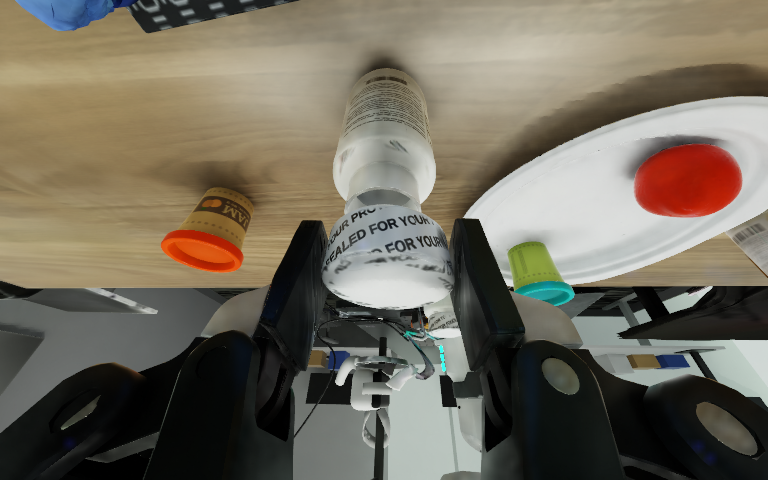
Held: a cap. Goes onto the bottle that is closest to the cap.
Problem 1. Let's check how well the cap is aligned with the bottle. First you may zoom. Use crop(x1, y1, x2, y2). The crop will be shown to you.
crop(270, 120, 490, 340)
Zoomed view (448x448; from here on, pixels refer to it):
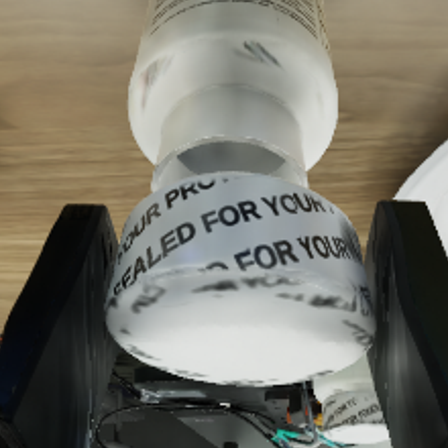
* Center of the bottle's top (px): [229, 194]
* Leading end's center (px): [240, 248]
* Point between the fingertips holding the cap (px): [242, 246]
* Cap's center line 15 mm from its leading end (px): [237, 331]
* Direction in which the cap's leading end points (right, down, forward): [0.04, -0.81, 0.59]
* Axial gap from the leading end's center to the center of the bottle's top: 17.4 mm
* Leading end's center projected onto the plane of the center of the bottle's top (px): [241, 170]
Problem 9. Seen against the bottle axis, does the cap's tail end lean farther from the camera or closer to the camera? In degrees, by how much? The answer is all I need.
Closer, 1°
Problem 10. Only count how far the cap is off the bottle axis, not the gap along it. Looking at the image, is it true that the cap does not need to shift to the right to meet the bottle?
Yes
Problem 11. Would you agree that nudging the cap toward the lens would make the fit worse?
Yes
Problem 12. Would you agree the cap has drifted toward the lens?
Yes
